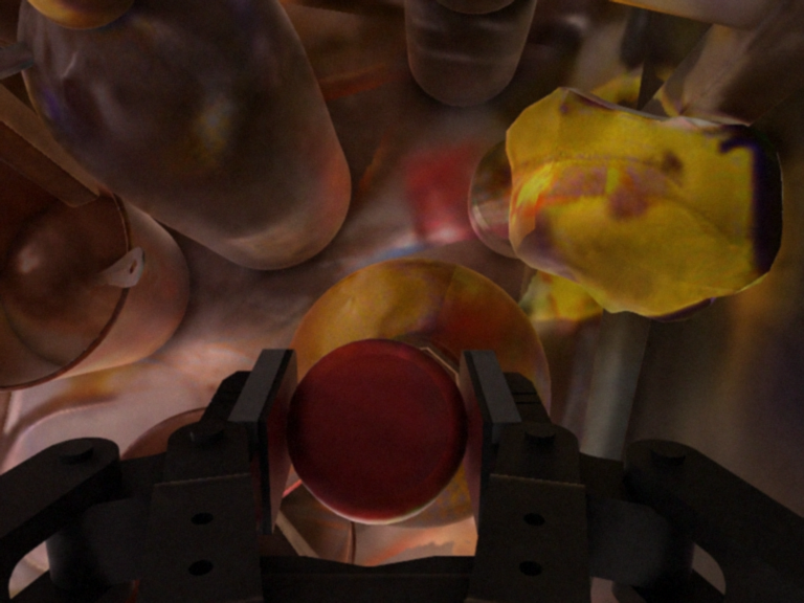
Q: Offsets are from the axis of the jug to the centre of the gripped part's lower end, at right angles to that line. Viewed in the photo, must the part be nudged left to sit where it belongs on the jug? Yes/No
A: No
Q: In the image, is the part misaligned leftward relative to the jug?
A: Yes
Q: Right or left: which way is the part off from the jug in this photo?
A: It's off to the left.
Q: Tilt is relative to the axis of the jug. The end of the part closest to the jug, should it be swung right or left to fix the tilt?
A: It should be swung right.
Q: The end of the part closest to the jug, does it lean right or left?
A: It leans left.
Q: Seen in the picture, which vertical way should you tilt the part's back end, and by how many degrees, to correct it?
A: Down, 14°
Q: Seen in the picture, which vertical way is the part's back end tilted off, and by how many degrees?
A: Up, 14°
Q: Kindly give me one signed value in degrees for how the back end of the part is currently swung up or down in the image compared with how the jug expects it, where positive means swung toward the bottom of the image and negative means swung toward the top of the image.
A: -14°
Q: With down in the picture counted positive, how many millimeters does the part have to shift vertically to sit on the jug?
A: -8 mm
